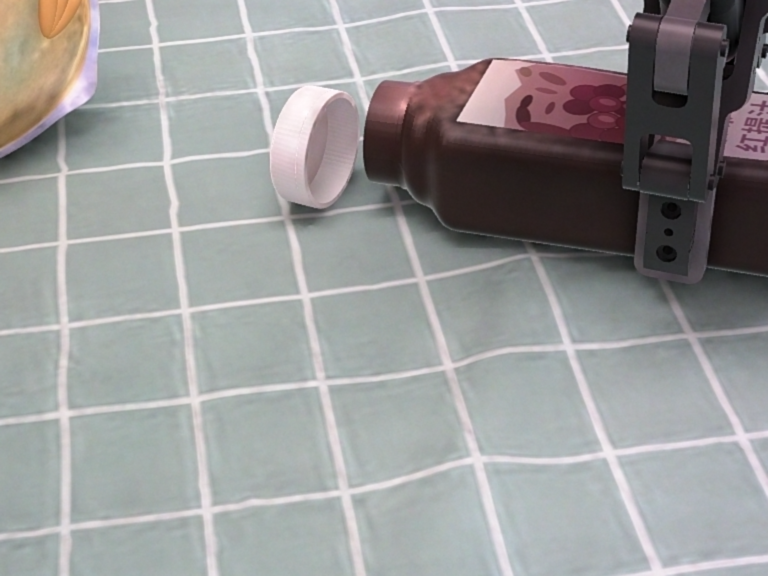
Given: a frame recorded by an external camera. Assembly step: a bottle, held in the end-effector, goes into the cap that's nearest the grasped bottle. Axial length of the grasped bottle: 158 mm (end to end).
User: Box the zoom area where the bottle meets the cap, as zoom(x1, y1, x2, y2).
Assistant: zoom(260, 0, 730, 470)
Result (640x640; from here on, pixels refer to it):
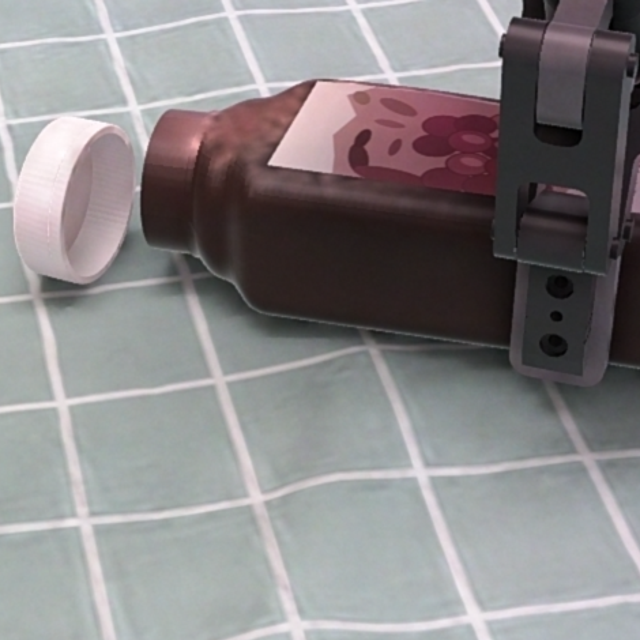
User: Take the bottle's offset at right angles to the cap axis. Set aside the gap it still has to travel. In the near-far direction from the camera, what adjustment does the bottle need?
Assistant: Move it nearer the camera.
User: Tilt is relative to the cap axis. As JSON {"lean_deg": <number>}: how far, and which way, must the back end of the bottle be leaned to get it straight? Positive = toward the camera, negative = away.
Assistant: {"lean_deg": 6}
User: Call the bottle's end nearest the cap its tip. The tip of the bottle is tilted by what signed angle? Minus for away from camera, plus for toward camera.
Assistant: +6°
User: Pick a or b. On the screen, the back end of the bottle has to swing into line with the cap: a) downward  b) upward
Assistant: a
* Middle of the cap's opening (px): x=99, y=205
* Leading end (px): x=163, y=178
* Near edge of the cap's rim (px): x=66, y=198
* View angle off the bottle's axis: 72°
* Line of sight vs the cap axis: 64°
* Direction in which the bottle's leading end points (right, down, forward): [-0.94, -0.15, 0.30]
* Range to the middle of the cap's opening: 58.4 cm
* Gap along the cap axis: 11 mm
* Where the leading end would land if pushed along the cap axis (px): x=124, y=170
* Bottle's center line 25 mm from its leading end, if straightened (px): x=253, y=198
